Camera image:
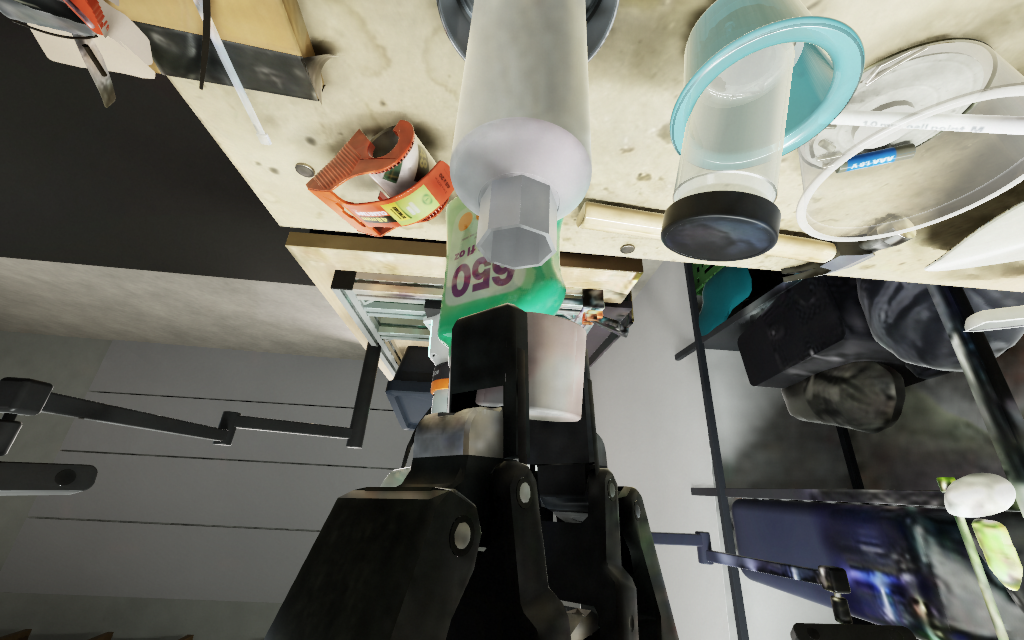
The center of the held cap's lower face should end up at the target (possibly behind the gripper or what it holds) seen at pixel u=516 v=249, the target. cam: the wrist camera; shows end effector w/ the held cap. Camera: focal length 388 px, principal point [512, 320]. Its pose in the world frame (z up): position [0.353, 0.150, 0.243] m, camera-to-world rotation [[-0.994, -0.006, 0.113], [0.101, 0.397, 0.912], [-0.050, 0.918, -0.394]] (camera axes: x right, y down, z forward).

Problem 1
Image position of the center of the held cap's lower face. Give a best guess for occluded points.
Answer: [532, 329]
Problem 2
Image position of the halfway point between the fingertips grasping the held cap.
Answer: [525, 331]
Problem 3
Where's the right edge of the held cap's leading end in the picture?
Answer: [585, 335]
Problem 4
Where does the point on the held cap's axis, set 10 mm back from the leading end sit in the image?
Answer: [529, 361]
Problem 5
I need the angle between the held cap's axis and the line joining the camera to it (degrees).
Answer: 73
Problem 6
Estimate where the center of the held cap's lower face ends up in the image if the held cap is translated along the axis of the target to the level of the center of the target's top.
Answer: [535, 249]
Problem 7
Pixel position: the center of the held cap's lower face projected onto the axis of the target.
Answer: [512, 328]
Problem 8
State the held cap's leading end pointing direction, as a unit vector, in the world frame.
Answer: [-0.08, -0.08, -0.99]
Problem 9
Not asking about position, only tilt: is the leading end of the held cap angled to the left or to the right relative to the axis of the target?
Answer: right
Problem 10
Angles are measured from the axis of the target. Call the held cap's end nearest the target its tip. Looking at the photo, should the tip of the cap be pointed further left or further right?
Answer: It should be pointed further left.
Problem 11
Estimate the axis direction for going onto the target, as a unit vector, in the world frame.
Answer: [0.00, 0.00, -1.00]
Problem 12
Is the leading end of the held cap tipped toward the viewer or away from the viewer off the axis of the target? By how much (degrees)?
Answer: 5° toward
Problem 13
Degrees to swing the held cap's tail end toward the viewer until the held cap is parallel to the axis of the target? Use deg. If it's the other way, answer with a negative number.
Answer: 5
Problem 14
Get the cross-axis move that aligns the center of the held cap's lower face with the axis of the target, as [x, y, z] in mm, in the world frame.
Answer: [6.3, -0.2, 0.0]
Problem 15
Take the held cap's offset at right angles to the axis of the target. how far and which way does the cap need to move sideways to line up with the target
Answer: 6 mm left
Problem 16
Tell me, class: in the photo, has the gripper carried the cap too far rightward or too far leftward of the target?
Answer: It has carried it too far rightward.
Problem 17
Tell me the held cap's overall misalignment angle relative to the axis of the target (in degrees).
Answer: 7
